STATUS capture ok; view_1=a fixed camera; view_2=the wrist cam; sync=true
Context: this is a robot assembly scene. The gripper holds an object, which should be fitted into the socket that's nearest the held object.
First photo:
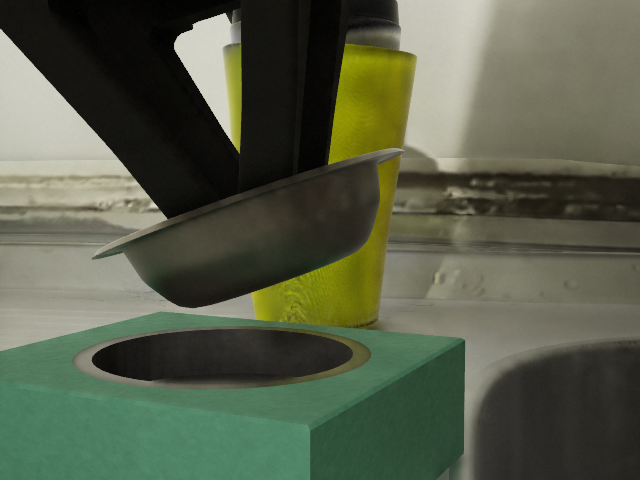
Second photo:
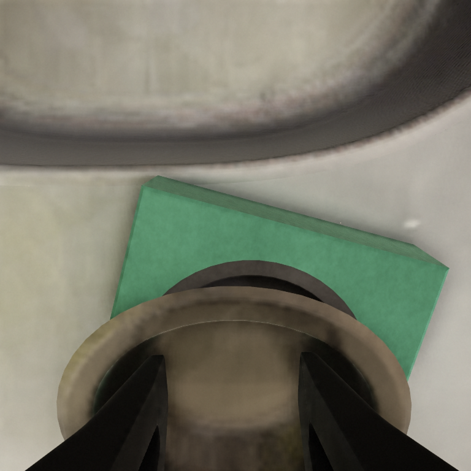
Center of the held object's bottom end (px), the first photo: (276, 280)
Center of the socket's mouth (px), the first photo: (224, 352)
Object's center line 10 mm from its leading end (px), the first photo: (261, 235)
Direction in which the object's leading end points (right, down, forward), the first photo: [0.33, 0.94, 0.02]
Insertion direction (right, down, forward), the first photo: [0.00, 1.00, 0.09]
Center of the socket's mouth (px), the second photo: (250, 376)
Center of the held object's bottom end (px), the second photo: (234, 365)
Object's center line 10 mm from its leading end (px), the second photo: (234, 399)
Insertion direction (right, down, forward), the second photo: [0.00, -0.20, 0.98]
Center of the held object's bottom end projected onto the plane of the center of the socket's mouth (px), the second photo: (234, 338)
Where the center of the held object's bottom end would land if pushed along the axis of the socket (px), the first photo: (277, 350)
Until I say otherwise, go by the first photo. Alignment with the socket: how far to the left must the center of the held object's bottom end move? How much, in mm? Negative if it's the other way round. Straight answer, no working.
11.2
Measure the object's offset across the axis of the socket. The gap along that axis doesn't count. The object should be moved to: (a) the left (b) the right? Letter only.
a
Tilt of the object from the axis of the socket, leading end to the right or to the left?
Right
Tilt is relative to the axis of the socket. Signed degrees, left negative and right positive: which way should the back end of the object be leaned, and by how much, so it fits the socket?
+19°
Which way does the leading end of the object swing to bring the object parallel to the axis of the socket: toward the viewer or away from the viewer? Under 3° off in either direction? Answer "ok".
Away
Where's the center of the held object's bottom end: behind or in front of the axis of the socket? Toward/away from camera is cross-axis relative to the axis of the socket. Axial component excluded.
Behind
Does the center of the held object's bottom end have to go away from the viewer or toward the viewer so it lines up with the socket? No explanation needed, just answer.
Toward
